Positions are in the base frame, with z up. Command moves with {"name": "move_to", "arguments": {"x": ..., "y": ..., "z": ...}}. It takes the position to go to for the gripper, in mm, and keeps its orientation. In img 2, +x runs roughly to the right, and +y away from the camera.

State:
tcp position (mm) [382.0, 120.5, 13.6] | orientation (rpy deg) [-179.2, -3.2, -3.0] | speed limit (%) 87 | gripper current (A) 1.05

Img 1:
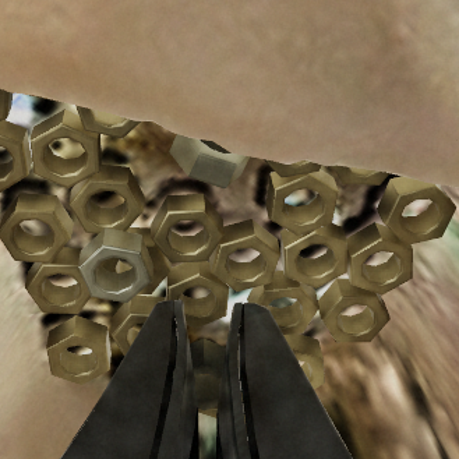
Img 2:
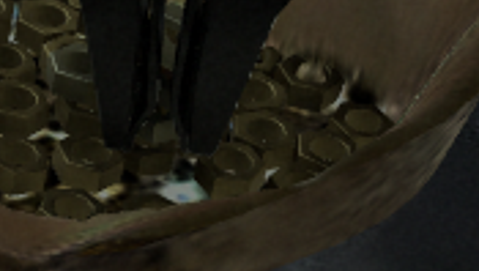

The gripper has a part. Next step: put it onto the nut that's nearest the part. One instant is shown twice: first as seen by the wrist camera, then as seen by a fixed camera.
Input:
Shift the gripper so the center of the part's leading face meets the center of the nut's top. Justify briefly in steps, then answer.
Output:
Now at [382.0, 120.5, 13.6]
Move by [-0.3, 4.4, -5.5]
x: 382.0 - 0.3 = 381.7
y: 120.5 + 4.4 = 124.9
z: 13.6 - 5.5 = 8.1
Final answer: {"name": "move_to", "arguments": {"x": 381.7, "y": 124.9, "z": 8.1}}
